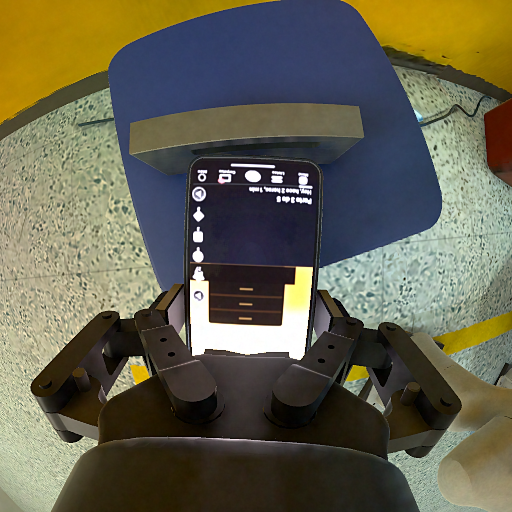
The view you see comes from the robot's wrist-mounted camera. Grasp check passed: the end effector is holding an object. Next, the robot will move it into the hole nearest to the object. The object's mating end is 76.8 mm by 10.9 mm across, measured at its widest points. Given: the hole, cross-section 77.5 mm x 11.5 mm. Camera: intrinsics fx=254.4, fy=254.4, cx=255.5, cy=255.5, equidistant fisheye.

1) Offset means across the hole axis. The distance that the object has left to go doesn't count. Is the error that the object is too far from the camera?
No
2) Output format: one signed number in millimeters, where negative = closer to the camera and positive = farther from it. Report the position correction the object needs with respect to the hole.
5.6
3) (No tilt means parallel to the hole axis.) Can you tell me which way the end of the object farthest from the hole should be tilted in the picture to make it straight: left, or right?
Right
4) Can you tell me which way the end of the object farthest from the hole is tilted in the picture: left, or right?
Left
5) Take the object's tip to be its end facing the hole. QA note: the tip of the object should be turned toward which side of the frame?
Left
